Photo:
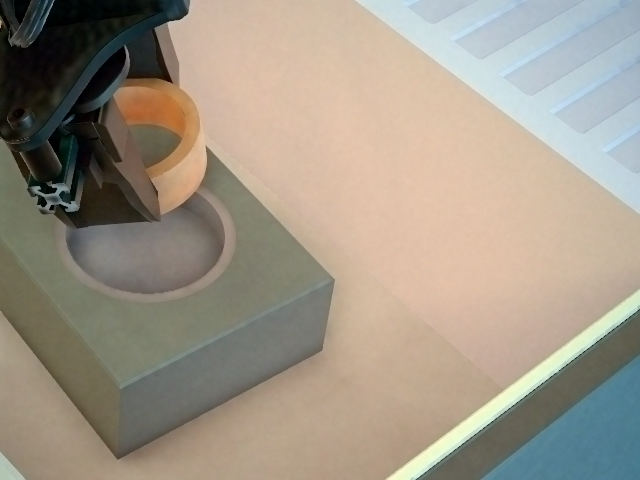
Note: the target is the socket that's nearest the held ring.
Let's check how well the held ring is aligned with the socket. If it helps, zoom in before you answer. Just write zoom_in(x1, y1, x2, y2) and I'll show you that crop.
zoom_in(0, 30, 370, 400)
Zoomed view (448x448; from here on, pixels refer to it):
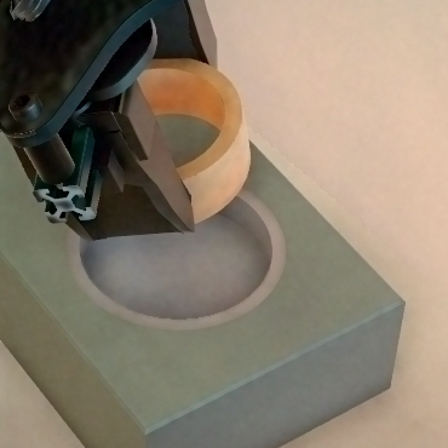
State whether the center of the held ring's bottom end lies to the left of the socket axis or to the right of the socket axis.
left
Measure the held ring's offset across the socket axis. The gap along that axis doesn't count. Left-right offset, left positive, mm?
4 mm
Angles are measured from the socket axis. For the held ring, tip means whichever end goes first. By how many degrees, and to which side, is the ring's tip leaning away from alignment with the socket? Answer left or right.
10 degrees, right
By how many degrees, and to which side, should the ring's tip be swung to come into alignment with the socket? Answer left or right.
10 degrees, left
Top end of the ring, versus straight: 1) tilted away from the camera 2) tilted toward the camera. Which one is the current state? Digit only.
2
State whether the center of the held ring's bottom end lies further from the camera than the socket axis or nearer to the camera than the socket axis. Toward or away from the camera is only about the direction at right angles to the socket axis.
further
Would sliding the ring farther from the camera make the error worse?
Yes
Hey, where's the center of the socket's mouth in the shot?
(176, 246)
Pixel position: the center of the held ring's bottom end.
(164, 164)
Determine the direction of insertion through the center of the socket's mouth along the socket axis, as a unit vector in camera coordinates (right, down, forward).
[-0.11, 0.68, 0.73]
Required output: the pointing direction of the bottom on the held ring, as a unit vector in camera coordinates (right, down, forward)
[0.06, 0.62, 0.78]
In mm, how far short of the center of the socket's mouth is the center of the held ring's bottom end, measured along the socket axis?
12 mm
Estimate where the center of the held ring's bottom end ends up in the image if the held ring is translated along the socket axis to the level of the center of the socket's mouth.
(162, 199)
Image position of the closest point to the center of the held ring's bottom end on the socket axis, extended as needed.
(178, 212)
